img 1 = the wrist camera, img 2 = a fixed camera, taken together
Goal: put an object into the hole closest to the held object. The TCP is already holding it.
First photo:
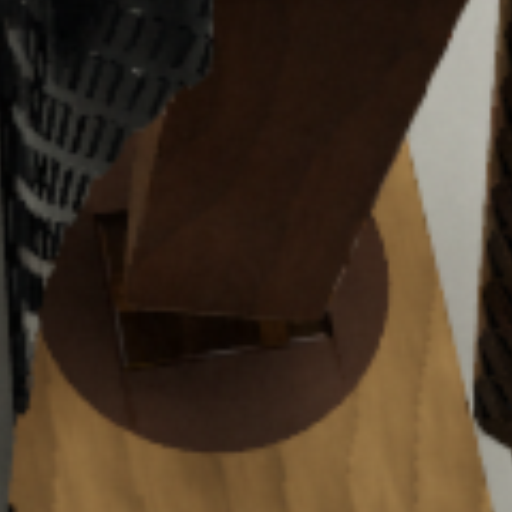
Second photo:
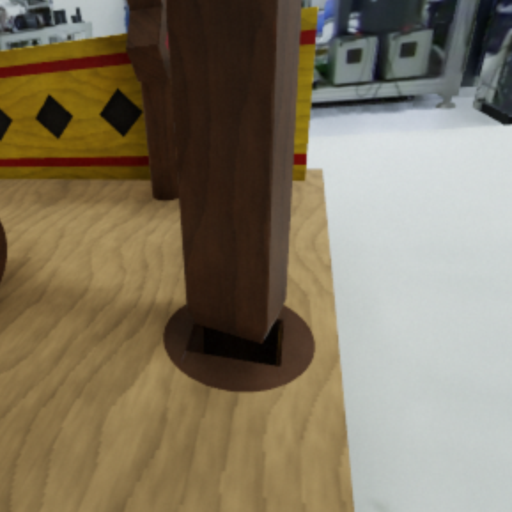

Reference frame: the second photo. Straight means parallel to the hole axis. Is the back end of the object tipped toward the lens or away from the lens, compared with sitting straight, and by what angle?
Away from the lens, 2.1°
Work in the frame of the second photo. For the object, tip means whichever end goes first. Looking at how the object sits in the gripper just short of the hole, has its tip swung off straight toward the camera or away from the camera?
Its tip has swung 2.1° toward the camera.
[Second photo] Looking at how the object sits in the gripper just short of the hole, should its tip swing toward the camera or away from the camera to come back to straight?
Its tip should swing 2.1° away from the camera.
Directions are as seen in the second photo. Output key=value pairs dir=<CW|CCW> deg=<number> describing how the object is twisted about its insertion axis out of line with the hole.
dir=CW deg=13.5
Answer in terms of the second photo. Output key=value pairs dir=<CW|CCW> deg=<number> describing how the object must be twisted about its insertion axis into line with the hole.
dir=CCW deg=13.5
